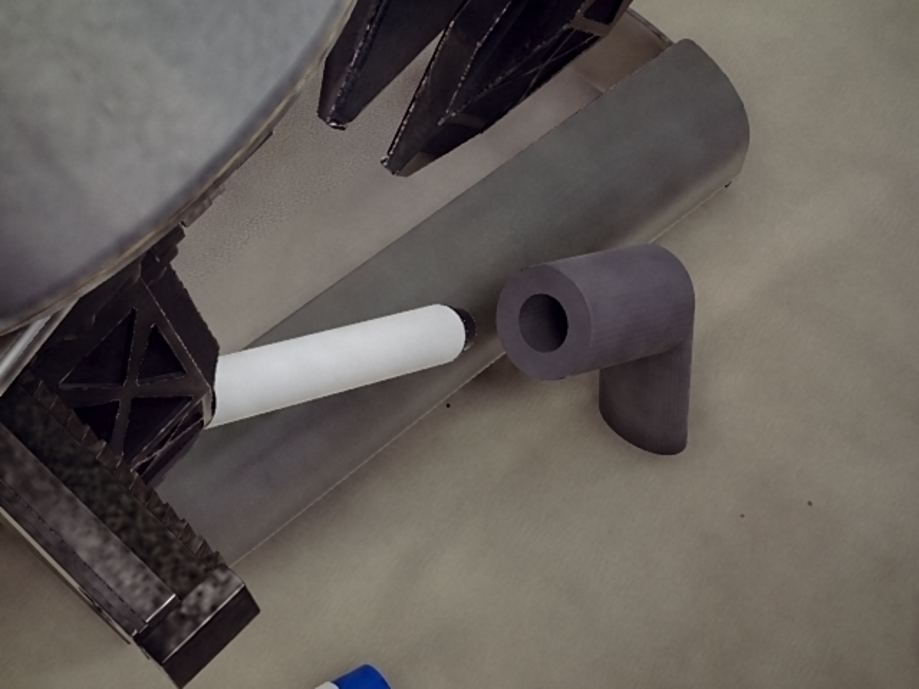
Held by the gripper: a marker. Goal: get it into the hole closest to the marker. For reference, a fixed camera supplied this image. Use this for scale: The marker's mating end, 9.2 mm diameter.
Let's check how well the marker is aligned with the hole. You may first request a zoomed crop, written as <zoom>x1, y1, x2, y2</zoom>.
<zoom>260, 180, 560, 480</zoom>
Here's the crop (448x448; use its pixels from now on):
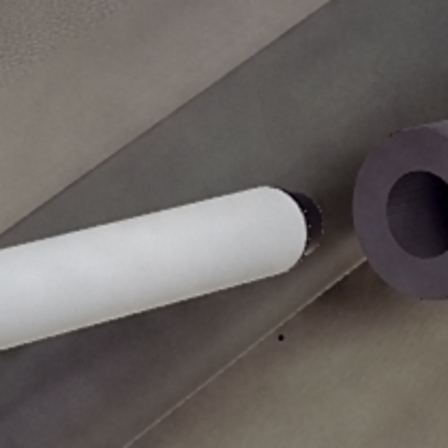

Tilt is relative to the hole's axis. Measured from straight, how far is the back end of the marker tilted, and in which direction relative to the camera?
5°, toward the camera

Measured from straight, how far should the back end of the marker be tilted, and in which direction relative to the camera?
5°, away from the camera

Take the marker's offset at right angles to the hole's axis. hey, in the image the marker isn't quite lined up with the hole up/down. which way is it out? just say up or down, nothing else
up
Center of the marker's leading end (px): (295, 223)
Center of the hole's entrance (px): (422, 214)
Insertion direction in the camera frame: [0.59, -0.14, 0.80]
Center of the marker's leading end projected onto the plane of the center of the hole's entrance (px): (420, 194)
